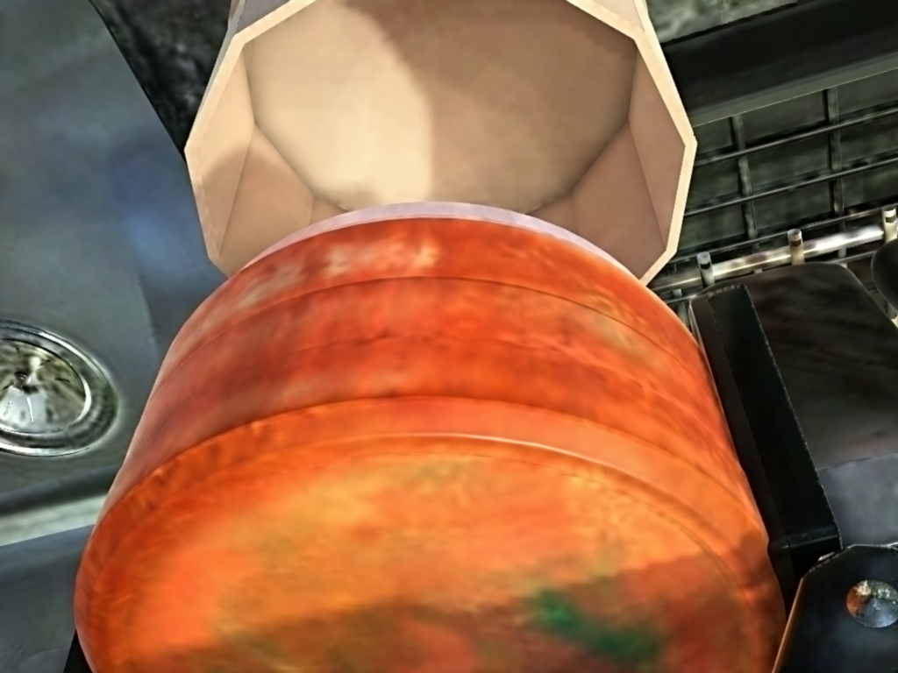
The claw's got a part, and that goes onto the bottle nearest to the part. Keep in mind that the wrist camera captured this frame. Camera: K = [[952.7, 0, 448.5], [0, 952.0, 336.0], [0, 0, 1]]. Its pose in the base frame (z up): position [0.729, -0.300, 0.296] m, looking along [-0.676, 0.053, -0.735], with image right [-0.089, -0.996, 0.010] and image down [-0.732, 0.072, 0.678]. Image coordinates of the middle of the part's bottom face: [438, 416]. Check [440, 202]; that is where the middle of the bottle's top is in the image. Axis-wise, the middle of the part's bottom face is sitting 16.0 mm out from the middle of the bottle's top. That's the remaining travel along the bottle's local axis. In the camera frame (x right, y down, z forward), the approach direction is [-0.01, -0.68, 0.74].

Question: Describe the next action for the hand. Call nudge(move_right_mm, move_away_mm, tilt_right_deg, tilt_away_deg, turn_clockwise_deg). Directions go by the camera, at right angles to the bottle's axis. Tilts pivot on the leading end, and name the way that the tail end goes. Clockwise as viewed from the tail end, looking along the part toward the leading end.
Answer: nudge(0.4, -23.2, 1, 4, 0)

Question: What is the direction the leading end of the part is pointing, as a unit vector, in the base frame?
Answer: [-0.07, -0.01, -1.00]

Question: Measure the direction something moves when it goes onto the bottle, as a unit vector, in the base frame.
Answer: [0.00, 0.00, -1.00]

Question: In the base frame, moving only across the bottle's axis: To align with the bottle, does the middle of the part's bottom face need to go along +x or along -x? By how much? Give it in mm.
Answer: +x, 23.0 mm

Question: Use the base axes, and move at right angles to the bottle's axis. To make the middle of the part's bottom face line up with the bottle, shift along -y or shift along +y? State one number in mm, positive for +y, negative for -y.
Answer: -2.6

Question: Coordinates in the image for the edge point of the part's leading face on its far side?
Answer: [438, 572]

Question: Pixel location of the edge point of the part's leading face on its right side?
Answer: [689, 417]

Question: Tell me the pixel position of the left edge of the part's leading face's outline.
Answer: [186, 414]

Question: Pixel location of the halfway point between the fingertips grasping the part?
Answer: [440, 385]

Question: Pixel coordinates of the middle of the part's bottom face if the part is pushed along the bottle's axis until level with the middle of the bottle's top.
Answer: [437, 334]

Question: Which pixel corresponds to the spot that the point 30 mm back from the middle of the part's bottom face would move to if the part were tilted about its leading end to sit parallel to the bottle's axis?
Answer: [438, 618]

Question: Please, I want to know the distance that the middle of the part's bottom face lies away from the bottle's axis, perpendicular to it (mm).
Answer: 23.2 mm
